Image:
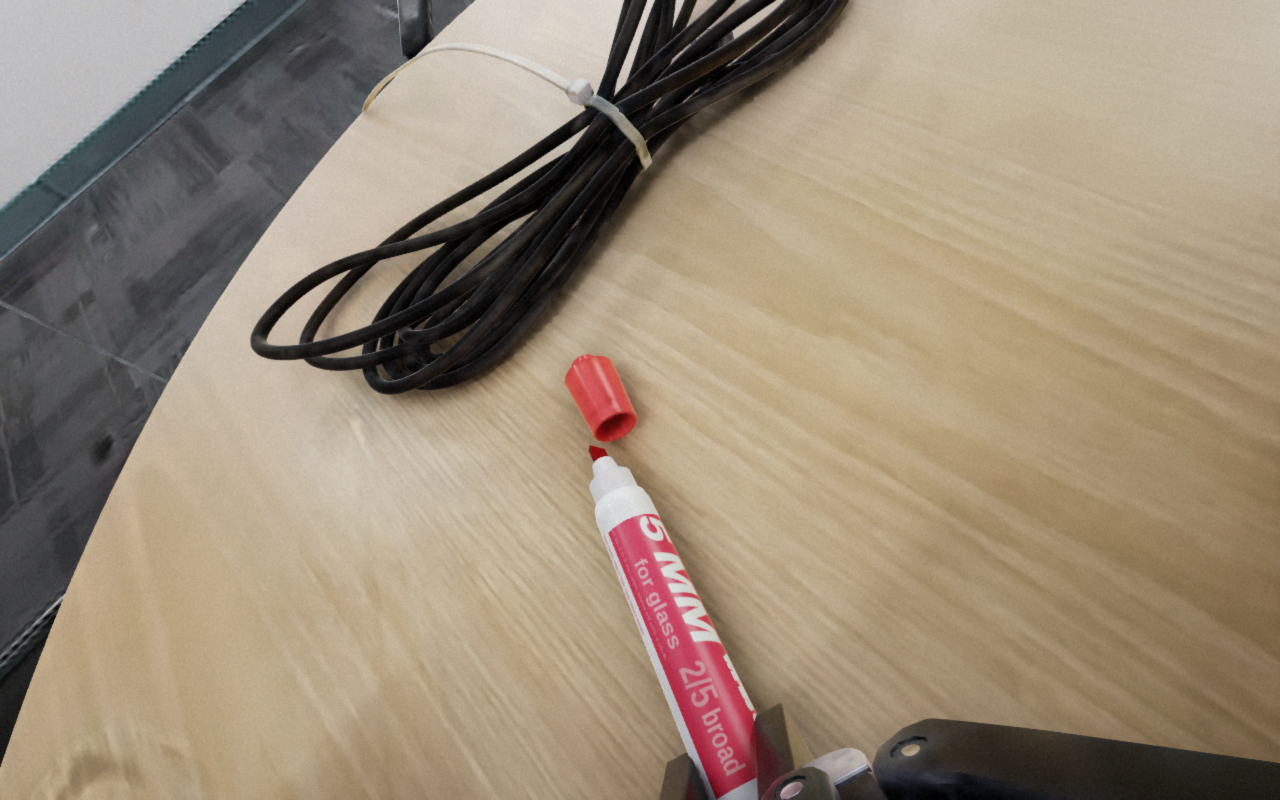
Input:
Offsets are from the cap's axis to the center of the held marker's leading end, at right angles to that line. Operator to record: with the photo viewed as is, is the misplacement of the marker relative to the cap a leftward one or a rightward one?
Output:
Leftward
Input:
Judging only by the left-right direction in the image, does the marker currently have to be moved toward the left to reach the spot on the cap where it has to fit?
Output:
No
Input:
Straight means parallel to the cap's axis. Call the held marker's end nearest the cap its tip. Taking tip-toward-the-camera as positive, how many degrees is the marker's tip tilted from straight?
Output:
-3.2 degrees
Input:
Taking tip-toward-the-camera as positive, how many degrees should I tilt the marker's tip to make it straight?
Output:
3.2 degrees
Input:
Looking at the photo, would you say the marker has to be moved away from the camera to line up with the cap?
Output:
Yes
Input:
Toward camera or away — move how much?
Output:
5.8 mm away from the camera.
